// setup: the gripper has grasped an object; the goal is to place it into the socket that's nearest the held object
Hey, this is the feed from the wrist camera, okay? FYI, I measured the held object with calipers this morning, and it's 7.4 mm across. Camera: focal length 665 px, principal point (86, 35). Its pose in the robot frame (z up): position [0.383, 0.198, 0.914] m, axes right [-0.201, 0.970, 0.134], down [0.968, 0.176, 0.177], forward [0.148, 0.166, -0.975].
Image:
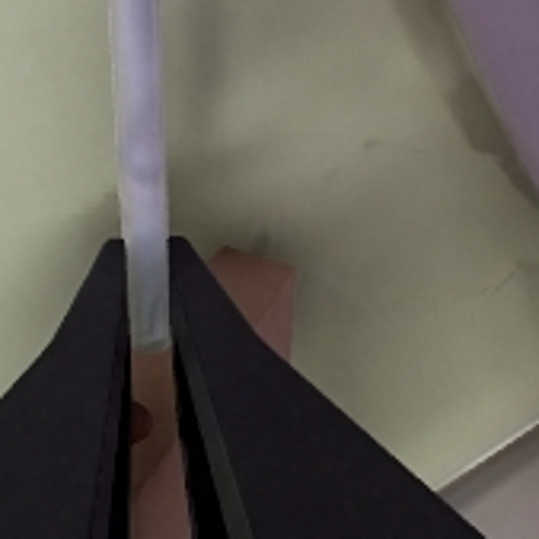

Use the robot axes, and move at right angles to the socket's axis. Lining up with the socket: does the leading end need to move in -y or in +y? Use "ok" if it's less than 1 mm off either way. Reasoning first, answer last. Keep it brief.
Move right ≈ -4.7 mm, along [-0.20, 0.96, 0.22]
Move away from the camera ≈ 0.2 mm, along [-0.04, 0.21, -0.98]
y: -4.7 × 0.96 + 0.2 × 0.21 = -4.5 mm
=> -y
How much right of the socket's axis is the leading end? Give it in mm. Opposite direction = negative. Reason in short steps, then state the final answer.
Leading end at (150, 342), socket at (121, 420)
Gap along the axis ≈ 15.4 mm
Pushed straight in, it lands at (148, 422)
Its miss has a component of 27.4 px right
Scale that way ≈ 5.78 px/mm
Offset = 27.4 / 5.78 = 4.7 mm
=> 4.7
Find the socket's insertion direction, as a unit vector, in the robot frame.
[0.98, 0.20, 0.00]
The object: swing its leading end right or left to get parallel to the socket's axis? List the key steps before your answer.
Leading end at (150, 342)
50 mm back along its center line: (136, 64)
If it were straight, that would be at (156, 53)
The difference has a component of 19.3 px left
At about 6.63 px/mm, that's 19.3 / 6.63 = 2.9 mm
Its back end leans asin(2.9 / 50) = 3° that way, so its leading end points right
=> Left
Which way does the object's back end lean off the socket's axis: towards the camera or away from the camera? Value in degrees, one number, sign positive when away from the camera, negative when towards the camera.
-7
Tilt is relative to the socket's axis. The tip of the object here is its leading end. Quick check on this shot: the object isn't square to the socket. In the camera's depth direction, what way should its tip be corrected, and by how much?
Toward the camera, 7°
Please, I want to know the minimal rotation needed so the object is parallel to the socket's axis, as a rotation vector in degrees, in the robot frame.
[1, -6, -5]
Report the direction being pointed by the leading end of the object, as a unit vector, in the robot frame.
[0.95, 0.28, -0.10]
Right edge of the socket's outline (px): (153, 422)
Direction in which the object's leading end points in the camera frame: [0.07, 0.95, 0.29]
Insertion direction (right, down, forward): [0.00, 0.98, 0.18]
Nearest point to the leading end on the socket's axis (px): (122, 340)
